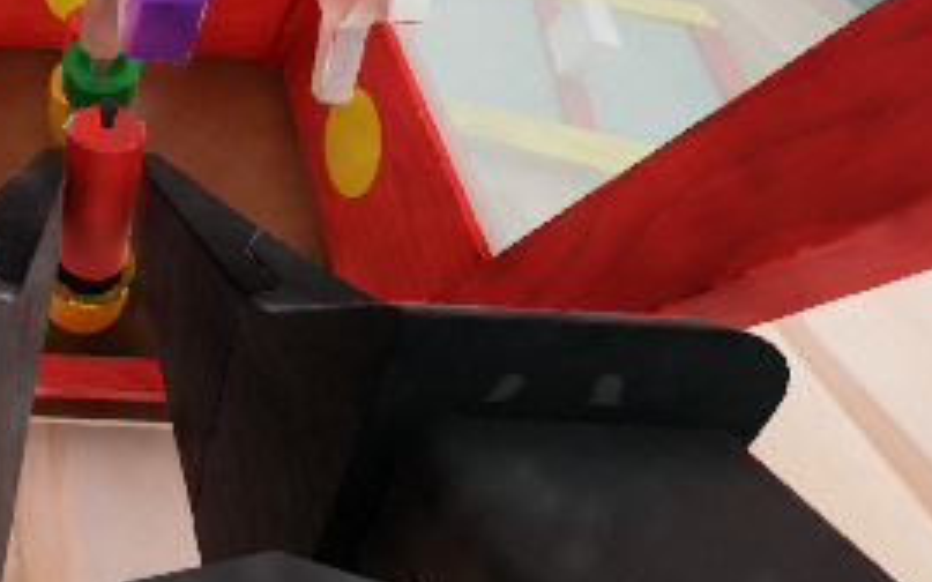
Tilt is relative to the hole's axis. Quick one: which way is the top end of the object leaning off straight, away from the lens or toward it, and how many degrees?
Away from the lens, 20°

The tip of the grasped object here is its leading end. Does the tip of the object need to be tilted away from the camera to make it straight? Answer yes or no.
yes

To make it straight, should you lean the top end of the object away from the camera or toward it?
toward
